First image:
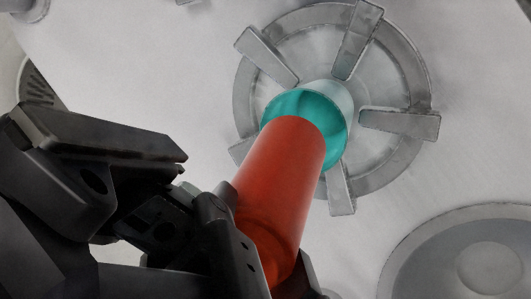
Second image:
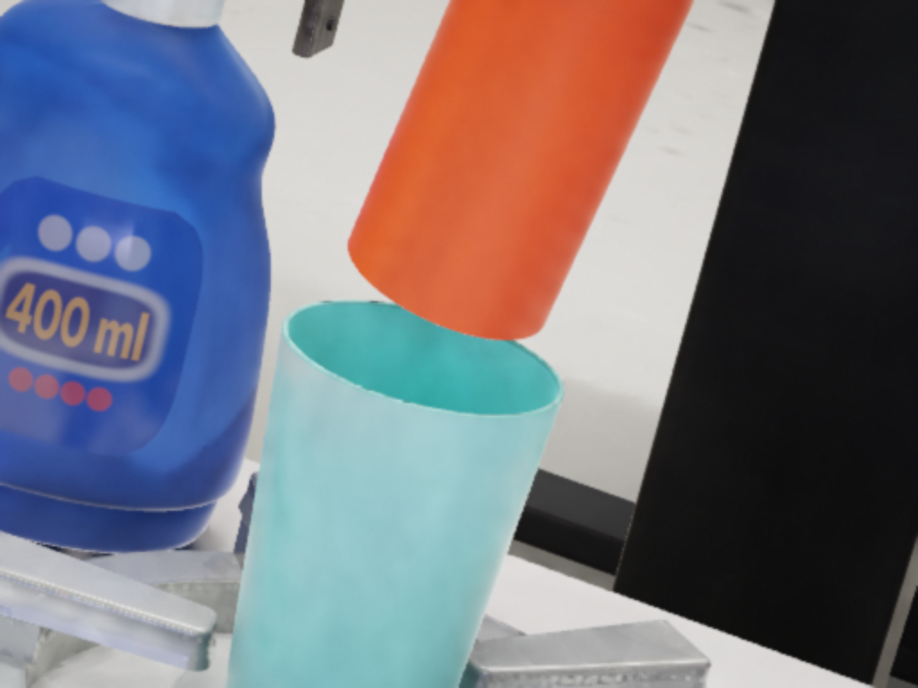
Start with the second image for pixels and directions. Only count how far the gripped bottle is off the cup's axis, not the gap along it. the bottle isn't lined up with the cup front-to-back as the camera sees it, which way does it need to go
back, away from the camera

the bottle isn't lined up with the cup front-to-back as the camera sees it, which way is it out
forward, toward the camera

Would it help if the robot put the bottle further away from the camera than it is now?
Yes

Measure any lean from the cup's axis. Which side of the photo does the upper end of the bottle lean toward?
The right.

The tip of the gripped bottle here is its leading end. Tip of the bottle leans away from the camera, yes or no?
Yes

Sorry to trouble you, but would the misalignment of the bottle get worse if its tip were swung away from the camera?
Yes

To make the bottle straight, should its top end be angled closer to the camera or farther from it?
It should be angled farther from the camera.
